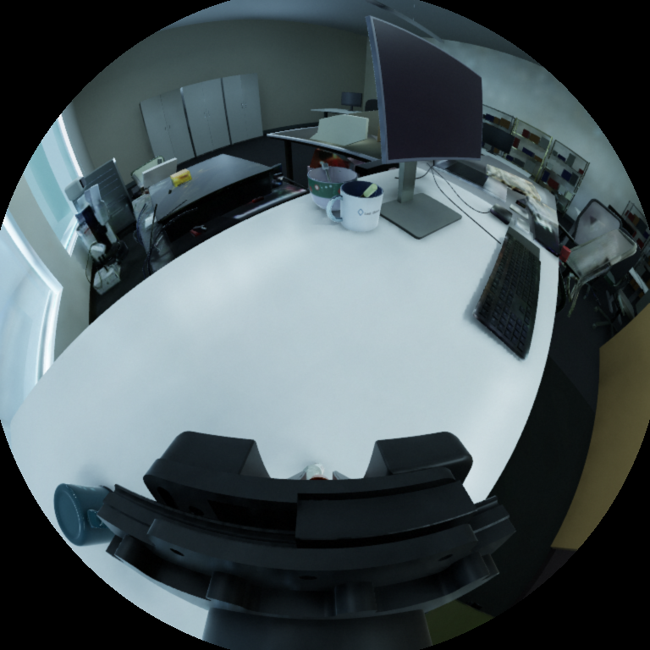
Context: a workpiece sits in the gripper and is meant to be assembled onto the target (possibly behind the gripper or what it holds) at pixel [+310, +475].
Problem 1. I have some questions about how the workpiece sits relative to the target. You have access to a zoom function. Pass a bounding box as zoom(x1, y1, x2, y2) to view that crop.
zoom(260, 440, 360, 540)
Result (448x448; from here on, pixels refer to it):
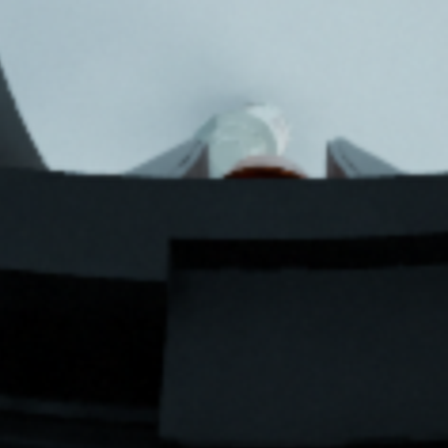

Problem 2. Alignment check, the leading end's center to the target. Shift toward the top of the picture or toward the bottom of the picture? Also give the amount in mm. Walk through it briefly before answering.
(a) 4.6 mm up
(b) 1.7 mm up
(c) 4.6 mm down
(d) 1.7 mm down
Leading end at (267, 196), target at (228, 157)
Gap along the axis ≈ 29.2 mm
Pushed straight on, it lands at (269, 181)
Its miss has a component of 23.7 px toward the bottom of the picture
Scale that way ≈ 5.15 px/mm
Offset = 23.7 / 5.15 = 4.6 mm
Final answer: a
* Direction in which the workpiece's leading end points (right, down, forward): [0.04, 0.43, 0.90]
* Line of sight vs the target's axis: 5°
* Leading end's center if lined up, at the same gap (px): (219, 168)
